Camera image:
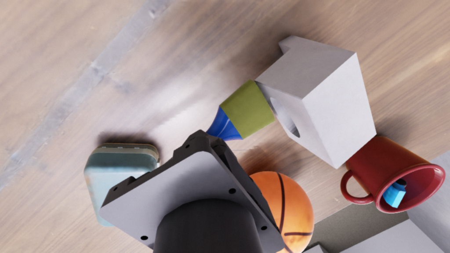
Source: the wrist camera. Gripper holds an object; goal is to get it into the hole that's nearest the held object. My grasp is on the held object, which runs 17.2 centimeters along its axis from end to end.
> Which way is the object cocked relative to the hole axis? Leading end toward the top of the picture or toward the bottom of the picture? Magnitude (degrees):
down, 5 deg
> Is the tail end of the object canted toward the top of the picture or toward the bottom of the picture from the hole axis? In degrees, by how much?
up, 5 deg
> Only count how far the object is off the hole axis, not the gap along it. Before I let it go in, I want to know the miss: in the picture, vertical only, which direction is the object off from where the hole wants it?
Up
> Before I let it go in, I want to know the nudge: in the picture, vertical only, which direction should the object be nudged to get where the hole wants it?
Down
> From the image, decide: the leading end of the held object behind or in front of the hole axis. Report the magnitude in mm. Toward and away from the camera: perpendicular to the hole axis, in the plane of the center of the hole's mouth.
Unclear from this view: somewhere between 3.0 mm in front and 12.0 mm behind. A closer look or another angle would help.
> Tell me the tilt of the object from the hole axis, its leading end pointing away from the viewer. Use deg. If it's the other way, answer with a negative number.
0
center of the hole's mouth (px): (285, 118)
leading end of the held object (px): (262, 101)
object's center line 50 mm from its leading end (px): (222, 130)
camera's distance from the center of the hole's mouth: 20.2 cm
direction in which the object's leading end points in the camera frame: [0.81, -0.59, 0.01]
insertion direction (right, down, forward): [0.76, -0.66, 0.01]
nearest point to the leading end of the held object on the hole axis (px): (281, 121)
